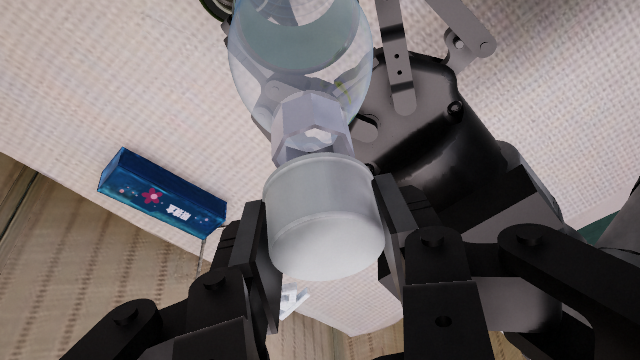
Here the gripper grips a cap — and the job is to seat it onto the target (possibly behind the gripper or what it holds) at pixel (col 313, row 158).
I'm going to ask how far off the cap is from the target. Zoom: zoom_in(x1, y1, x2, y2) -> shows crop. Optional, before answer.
zoom_in(200, 70, 440, 310)
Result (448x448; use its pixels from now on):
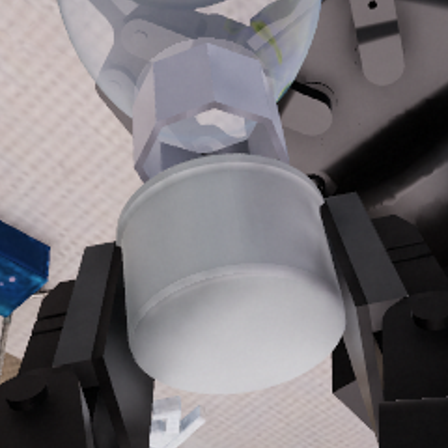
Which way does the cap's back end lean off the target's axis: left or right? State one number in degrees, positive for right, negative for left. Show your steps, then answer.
Leading end at [222, 228]
20 mm back along its center line: [238, 331]
If it were straight, that would be at [233, 325]
The difference has a component of 3.7 px right
At about 6.86 px/mm, that's 3.7 / 6.86 = 0.5 mm
Its back end leans asin(0.5 / 20) = 1° that way, so its leading end points left
So: 1
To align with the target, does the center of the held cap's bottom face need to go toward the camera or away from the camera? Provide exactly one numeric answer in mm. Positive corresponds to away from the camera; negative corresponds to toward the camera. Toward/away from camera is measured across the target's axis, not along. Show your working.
Leading end at [222, 228], target at [212, 165]
Gap along the axis ≈ 15.2 mm
Pushed straight on, it lands at [214, 167]
Its miss has a component of 2.2 px away from the camera
Scale that way ≈ 4.35 px/mm
Offset = 2.2 / 4.35 = 0.5 mm
So: -0.5
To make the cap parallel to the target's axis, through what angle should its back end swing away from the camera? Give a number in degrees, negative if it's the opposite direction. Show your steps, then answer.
If it were straight, the cap would be seen about 45° from end-on
It's seen about 50° from end-on
Its back end leans 50 - 45 = 5° away from the camera, so its leading end points toward the camera
So: -5
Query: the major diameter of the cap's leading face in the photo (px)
211 px
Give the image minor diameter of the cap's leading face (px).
137 px
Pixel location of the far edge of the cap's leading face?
[229, 291]
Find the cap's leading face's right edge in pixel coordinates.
[326, 213]
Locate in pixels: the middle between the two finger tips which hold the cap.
[234, 287]
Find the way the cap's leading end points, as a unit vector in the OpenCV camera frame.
[-0.12, -0.73, 0.67]
